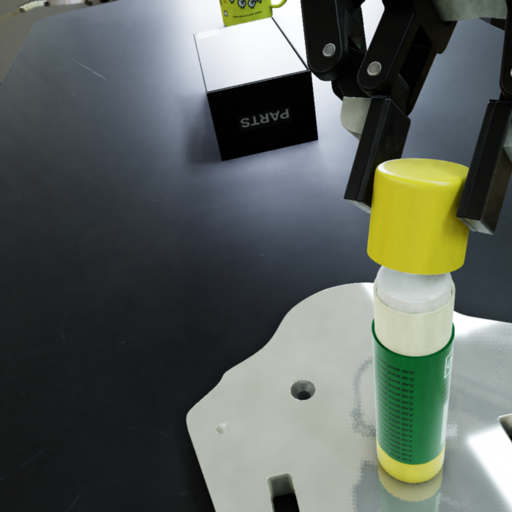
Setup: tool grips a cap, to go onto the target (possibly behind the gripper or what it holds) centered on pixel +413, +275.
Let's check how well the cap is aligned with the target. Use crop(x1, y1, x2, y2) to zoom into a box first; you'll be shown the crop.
crop(302, 130, 512, 340)
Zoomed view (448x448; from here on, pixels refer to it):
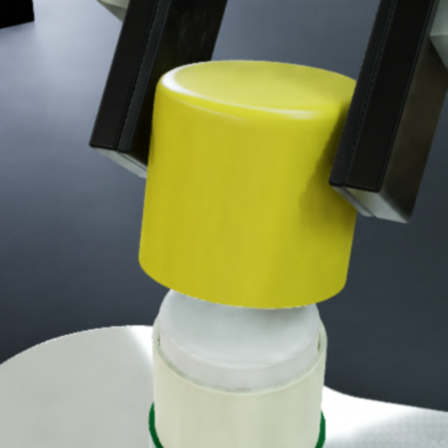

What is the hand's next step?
Tilt the cap's tail end 6° left and 17° towards the camera, pivoting on its lower end. Shift the cap 2.4 mm towards the camera. Then guide it straight on.

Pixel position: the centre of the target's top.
[237, 310]

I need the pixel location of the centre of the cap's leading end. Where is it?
[240, 267]

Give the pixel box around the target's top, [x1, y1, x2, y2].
[158, 262, 319, 364]

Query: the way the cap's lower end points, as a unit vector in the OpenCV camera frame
[0.00, 0.92, 0.40]

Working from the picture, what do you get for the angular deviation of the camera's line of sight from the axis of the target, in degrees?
49

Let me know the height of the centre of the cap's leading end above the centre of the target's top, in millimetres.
7.1

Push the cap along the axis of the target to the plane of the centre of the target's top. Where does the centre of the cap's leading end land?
[239, 301]

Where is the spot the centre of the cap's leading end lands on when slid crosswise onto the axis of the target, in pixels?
[238, 276]
